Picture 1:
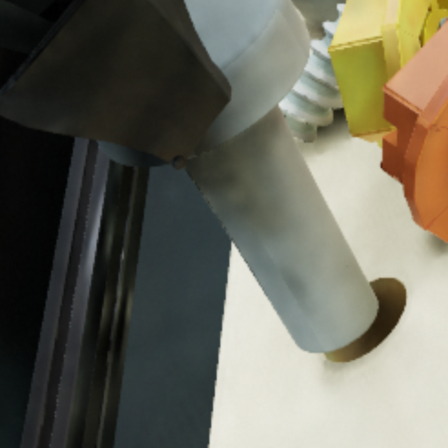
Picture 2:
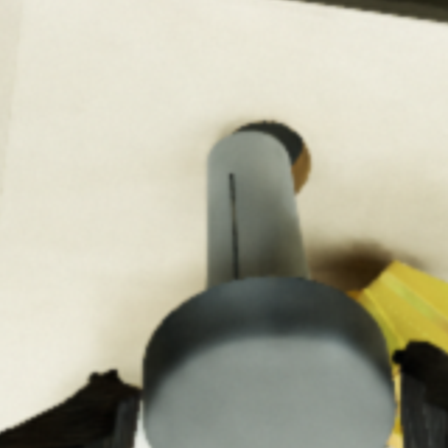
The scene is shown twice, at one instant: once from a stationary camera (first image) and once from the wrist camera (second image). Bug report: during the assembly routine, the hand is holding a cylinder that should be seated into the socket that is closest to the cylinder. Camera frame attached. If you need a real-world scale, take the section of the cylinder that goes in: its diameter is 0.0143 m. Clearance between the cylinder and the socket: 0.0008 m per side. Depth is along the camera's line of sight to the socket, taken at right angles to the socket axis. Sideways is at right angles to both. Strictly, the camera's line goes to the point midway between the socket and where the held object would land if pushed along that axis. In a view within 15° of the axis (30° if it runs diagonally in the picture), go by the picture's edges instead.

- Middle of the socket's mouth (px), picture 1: (363,319)
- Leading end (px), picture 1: (336,321)
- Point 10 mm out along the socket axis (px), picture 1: (323,279)
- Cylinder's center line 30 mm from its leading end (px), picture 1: (250,171)
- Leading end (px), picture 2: (247,163)
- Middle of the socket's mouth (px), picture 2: (264,164)
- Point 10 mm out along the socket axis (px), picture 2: (267,189)
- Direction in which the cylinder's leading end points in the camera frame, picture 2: [-0.04, -0.52, 0.86]
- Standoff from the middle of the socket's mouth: 0.4 cm
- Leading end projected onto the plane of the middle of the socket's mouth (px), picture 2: (246,153)
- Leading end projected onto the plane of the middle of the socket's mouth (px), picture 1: (354,339)
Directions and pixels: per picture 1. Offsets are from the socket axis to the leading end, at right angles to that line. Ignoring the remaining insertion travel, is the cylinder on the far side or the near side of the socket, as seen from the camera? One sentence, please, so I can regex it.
It is on the near side.
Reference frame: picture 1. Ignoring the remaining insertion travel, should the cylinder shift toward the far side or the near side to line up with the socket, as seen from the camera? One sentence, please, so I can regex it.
It should shift toward the far side.
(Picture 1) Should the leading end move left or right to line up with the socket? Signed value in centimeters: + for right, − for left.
0.3
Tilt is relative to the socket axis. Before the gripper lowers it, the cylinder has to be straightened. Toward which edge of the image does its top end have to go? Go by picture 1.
Left
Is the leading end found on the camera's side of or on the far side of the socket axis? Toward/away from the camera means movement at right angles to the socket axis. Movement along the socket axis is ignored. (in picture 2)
Camera's side
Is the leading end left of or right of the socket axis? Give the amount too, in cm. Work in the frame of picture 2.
Left, 0.3 cm
